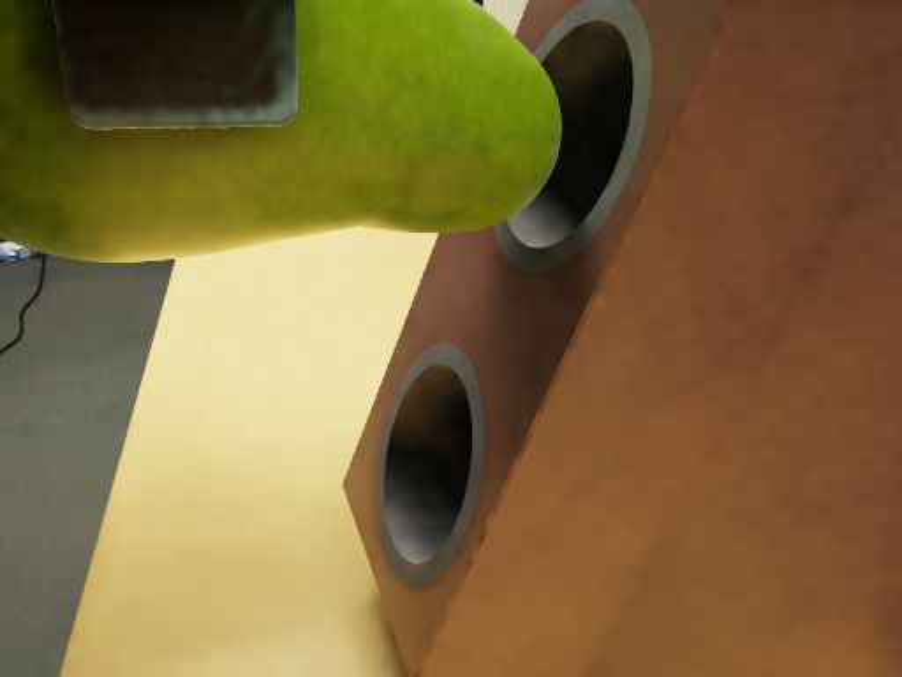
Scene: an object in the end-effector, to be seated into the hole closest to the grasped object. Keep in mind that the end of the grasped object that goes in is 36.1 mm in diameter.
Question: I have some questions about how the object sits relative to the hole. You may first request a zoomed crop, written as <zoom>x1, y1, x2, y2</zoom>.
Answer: <zoom>250, 0, 740, 490</zoom>
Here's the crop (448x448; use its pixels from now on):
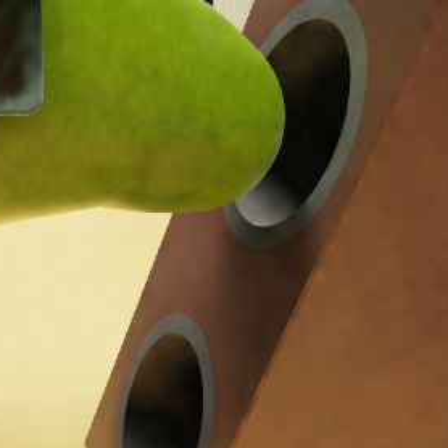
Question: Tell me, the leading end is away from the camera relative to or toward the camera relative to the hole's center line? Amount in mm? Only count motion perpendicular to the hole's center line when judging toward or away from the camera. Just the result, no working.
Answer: 0.2 mm away
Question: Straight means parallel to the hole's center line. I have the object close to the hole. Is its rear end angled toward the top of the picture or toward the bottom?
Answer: Top
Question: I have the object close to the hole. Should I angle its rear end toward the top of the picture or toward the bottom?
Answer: Bottom
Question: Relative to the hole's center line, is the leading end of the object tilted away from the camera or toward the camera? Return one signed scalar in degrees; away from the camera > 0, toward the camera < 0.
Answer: 1
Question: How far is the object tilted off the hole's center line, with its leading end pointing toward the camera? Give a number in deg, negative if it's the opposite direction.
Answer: -1
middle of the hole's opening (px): (284, 123)
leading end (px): (264, 145)
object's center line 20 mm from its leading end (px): (165, 108)
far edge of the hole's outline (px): (240, 111)
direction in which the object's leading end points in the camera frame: [0.86, 0.22, 0.46]
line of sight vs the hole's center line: 61°
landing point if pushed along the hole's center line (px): (275, 149)
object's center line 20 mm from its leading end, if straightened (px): (163, 114)
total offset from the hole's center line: 4.7 mm
